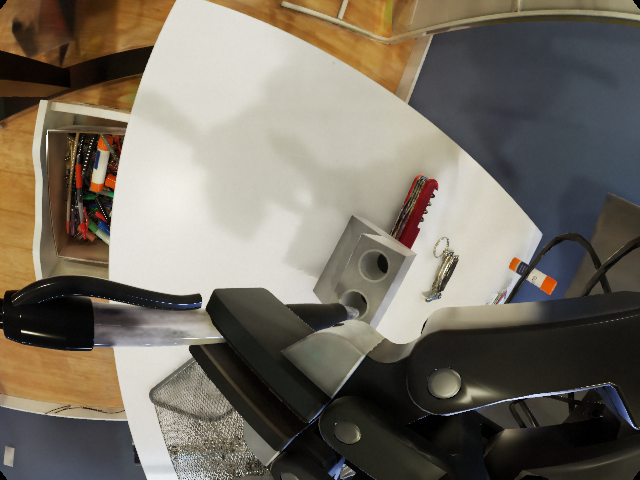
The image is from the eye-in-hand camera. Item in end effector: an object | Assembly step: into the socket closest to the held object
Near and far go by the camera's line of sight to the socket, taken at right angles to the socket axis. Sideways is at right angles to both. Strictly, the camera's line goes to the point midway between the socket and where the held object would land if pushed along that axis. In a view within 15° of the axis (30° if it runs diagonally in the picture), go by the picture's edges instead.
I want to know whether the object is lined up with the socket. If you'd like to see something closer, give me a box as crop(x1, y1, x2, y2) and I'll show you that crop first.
crop(280, 280, 380, 380)
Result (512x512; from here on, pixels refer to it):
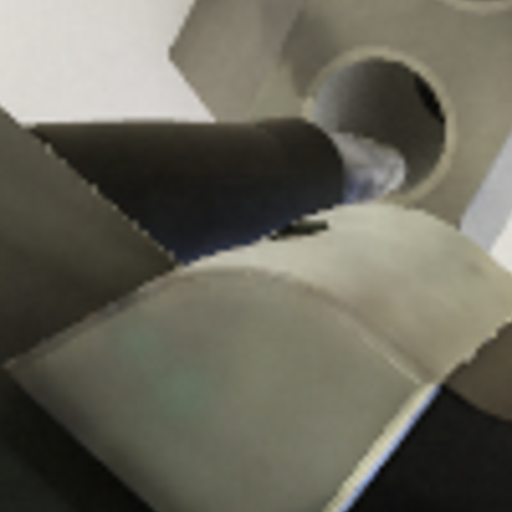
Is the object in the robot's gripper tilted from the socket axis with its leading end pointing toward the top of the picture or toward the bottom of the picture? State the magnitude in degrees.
Down, 11 degrees
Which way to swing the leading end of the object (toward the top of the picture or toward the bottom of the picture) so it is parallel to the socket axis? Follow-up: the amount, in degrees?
Up, 11 degrees
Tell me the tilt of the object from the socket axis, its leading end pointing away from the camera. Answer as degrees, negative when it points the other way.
0
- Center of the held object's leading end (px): (387, 168)
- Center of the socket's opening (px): (377, 128)
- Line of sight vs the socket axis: 23 degrees
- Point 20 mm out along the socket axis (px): (298, 172)
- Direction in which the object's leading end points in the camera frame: [0.55, 0.18, 0.82]
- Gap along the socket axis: 0.6 mm
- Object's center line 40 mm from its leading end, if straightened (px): (204, 283)
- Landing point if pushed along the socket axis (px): (389, 166)
